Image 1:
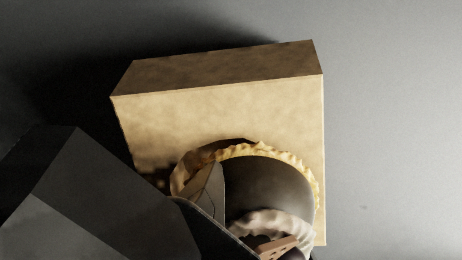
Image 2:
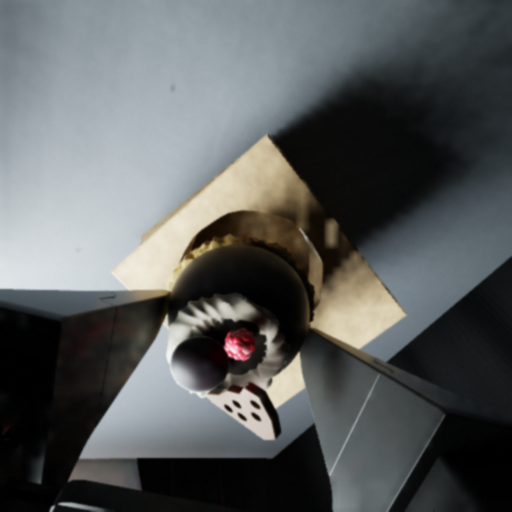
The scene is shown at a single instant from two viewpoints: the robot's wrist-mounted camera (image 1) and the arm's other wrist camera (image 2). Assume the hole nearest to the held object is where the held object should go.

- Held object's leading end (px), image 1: [251, 194]
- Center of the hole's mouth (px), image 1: [234, 191]
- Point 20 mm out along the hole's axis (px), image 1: [232, 222]
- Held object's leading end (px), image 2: [240, 305]
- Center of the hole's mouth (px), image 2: [251, 283]
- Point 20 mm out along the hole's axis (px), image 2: [252, 300]
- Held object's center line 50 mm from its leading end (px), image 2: [233, 380]
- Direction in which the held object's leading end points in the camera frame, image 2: [0.00, -0.29, 0.96]
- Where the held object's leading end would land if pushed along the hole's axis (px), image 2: [241, 300]
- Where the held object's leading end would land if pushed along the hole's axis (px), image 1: [251, 186]
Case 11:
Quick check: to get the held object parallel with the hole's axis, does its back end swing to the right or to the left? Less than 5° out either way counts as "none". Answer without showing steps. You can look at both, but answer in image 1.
none
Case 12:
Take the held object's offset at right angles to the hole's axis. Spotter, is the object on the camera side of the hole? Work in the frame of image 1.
Yes
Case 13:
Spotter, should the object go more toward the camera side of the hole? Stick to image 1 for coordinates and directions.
No
